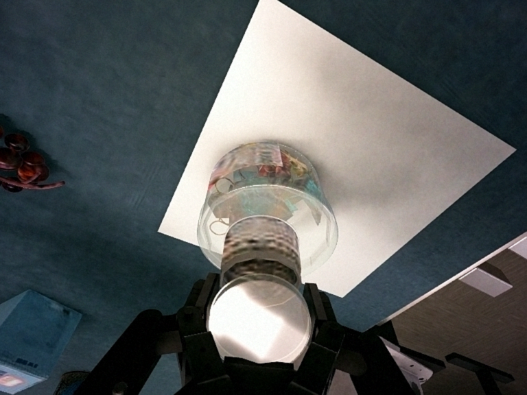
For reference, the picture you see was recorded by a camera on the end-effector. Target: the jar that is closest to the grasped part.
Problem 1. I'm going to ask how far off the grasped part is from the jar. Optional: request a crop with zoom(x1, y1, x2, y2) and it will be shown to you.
zoom(180, 220, 330, 370)
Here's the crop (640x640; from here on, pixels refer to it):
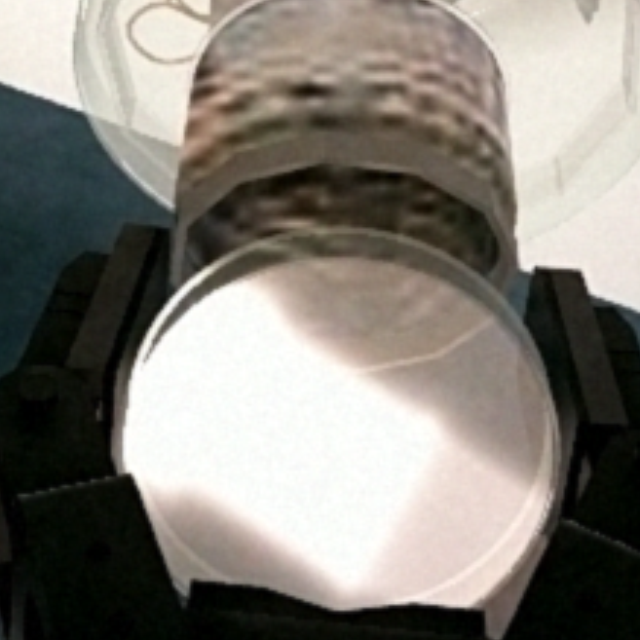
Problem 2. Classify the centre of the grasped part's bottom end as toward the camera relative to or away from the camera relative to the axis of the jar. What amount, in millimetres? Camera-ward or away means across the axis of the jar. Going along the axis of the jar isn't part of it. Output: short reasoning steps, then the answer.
Leading end at (338, 426), jar at (343, 273)
Gap along the axis ≈ 23.1 mm
Pushed straight on, it lands at (343, 284)
Its miss has a component of 11.0 px away from the camera
Scale that way ≈ 4.09 px/mm
Offset = 11.0 / 4.09 = 2.7 mm
Answer: away, 2.7 mm
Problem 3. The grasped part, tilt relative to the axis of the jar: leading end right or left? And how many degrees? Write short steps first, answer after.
Leading end at (338, 426)
10 mm back along its center line: (337, 470)
If it were straight, that would be at (336, 496)
The difference has a component of 0.0 px left
At about 7.67 px/mm, that's 0.0 / 7.67 = 0.0 mm
Its back end leans asin(0.0 / 10) = 0° that way
Answer: 0°
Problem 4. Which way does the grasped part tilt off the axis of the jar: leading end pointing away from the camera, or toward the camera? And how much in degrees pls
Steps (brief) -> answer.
If it were straight, the grasped part would be seen about 59° from end-on
It's seen about 32° from end-on
Its back end leans 59 - 32 = 27° toward the camera, so its leading end points away from the camera
Answer: away, 27°
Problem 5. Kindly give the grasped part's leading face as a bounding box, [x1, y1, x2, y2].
[126, 227, 552, 613]
